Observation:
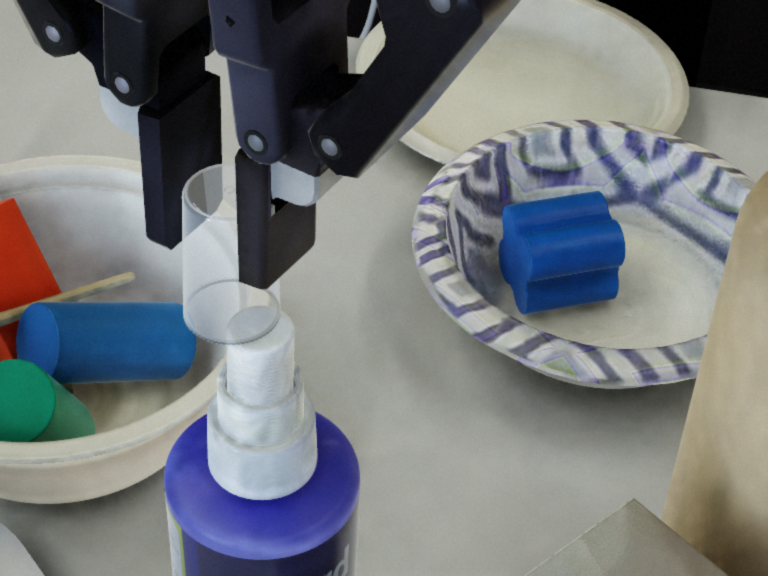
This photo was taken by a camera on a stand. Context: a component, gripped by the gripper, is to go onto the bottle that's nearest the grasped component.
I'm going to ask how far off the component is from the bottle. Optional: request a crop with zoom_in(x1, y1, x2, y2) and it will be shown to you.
zoom_in(120, 160, 340, 380)
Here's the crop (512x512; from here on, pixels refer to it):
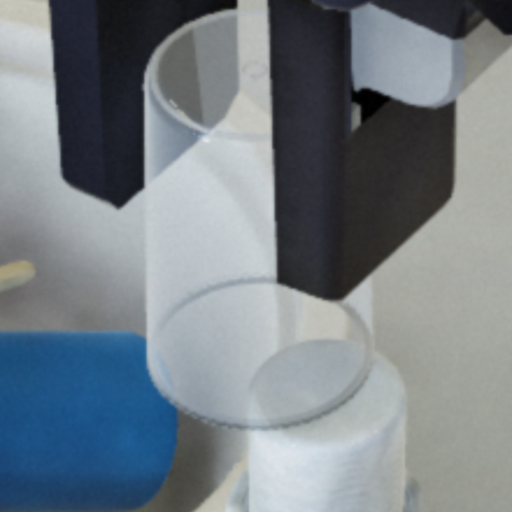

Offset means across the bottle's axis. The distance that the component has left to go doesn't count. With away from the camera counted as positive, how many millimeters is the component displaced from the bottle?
5 mm

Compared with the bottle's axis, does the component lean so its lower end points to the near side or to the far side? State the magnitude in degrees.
1° to the near side

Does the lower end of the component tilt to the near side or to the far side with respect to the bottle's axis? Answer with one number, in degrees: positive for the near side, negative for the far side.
1
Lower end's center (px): [260, 352]
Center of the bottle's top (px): [326, 389]
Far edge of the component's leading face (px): [259, 277]
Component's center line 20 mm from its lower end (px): [257, 203]
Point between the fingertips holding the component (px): [265, 190]
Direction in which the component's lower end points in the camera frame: [-0.05, 0.74, 0.67]
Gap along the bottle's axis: 1 mm
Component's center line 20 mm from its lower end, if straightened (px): [255, 207]
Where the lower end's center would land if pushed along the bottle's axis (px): [260, 359]
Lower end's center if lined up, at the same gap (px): [326, 383]
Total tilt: 2°
